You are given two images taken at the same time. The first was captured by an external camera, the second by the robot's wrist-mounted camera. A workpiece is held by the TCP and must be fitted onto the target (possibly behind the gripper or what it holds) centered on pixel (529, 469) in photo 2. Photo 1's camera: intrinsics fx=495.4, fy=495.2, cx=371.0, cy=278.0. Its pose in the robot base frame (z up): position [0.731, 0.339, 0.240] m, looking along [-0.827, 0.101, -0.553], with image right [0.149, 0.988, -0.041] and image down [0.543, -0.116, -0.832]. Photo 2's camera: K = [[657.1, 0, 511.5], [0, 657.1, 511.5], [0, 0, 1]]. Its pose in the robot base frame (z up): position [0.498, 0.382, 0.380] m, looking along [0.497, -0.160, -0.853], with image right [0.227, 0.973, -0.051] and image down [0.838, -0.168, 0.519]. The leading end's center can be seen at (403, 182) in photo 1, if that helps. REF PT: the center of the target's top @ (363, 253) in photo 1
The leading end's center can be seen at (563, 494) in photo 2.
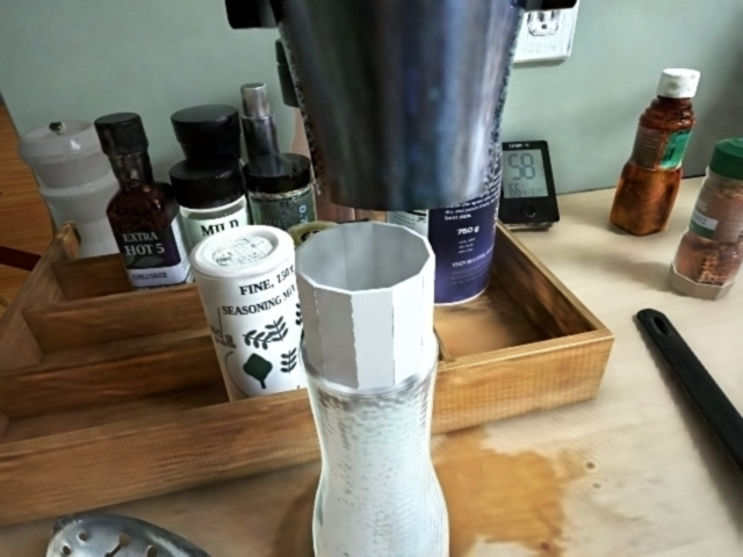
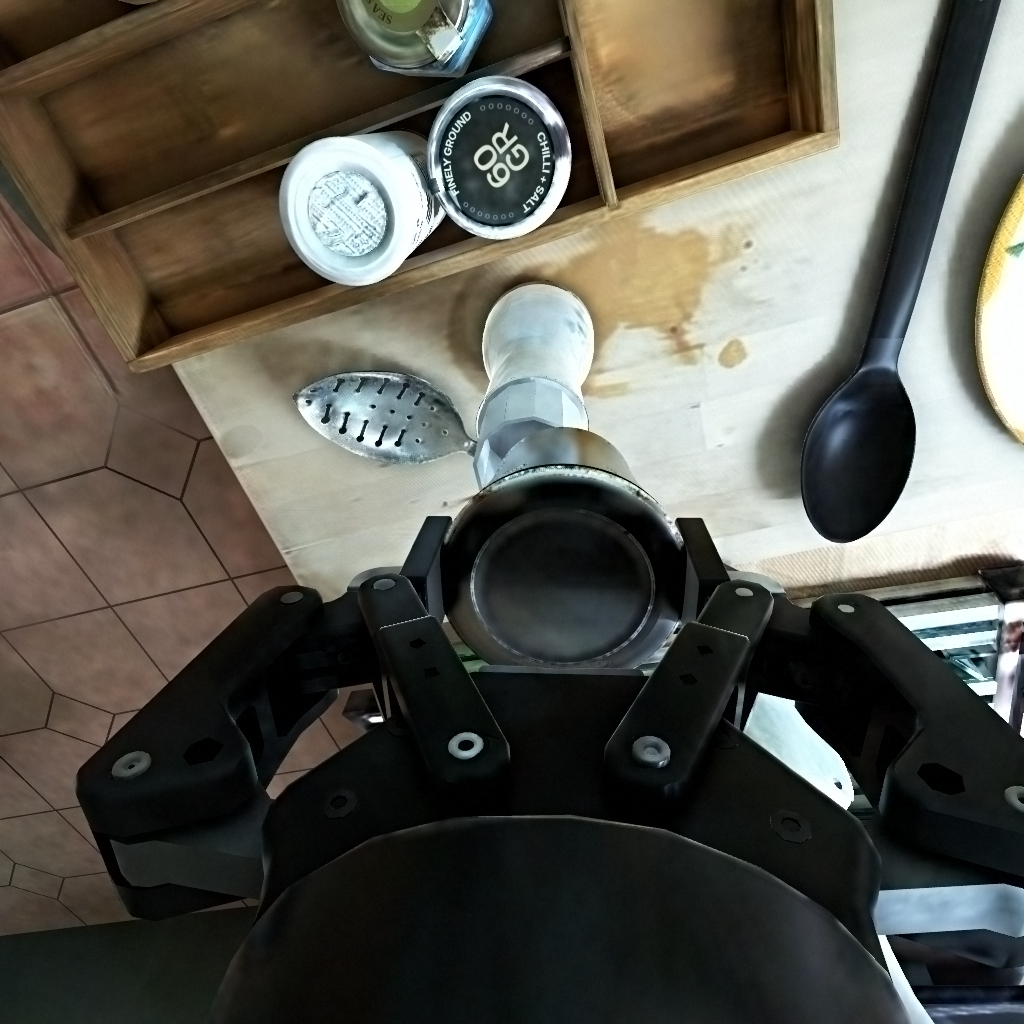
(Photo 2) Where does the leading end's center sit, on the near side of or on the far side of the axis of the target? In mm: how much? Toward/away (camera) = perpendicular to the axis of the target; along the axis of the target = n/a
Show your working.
Photo 2: leading end at (563, 494), target at (529, 469)
Photo 1: leading end at (403, 182), target at (363, 253)
Let g be the gap along the axis, d the offset away from photo 2's camera, and s the offset to the right in photo 2
s ≈ 12.0 mm
In photo 2 it looks 7.7 mm out along the axis: 0.46 g + 0.88 d - 0.05 s = 7.7
In photo 1 it looks 18.6 mm out along the axis: 0.86 g - 0.51 d - 0.06 s = 18.6
Solving: g = 21.4 mm, d = -1.8 mm
Answer: 1.8 mm to the near side

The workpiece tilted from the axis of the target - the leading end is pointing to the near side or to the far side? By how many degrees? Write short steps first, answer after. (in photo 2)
Leading end at (563, 494)
50 mm back along its center line: (562, 567)
If it were straight, that would be at (566, 584)
The difference has a component of 16.4 px to the near side
At about 2.97 px/mm, that's 16.4 / 2.97 = 5.5 mm
Its tail end leans asin(5.5 / 50) = 6° that way, so its leading end points to the far side
Answer: 6° to the far side

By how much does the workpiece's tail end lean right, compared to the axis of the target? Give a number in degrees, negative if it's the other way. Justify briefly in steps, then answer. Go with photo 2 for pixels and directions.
Leading end at (563, 494)
50 mm back along its center line: (562, 567)
If it were straight, that would be at (566, 584)
The difference has a component of 4.6 px left
At about 3.7 px/mm, that's 4.6 / 3.7 = 1.2 mm
Its tail end leans asin(1.2 / 50) = 1° that way, so its leading end points right
Answer: -1

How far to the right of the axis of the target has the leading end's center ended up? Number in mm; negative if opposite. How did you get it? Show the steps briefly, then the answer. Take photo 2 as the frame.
Leading end at (563, 494), target at (529, 469)
Gap along the axis ≈ 21.4 mm
Pushed straight on, it lands at (562, 465)
Its miss has a component of 32.8 px right
Scale that way ≈ 2.73 px/mm
Offset = 32.8 / 2.73 = 12.0 mm
Answer: 12.0
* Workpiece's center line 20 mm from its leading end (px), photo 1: (401, 105)
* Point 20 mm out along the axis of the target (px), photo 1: (359, 190)
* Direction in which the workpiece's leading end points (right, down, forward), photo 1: [0.06, 0.89, 0.46]
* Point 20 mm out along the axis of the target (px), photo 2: (527, 496)
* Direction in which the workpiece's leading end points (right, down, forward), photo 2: [0.08, -0.42, 0.90]
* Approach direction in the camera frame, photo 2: [0.05, -0.52, 0.85]
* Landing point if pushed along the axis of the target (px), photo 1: (404, 250)

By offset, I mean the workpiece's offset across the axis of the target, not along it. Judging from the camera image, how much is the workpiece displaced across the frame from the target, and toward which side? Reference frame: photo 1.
12.1 mm toward the right

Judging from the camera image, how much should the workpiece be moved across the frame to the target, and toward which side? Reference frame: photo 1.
12.1 mm toward the left
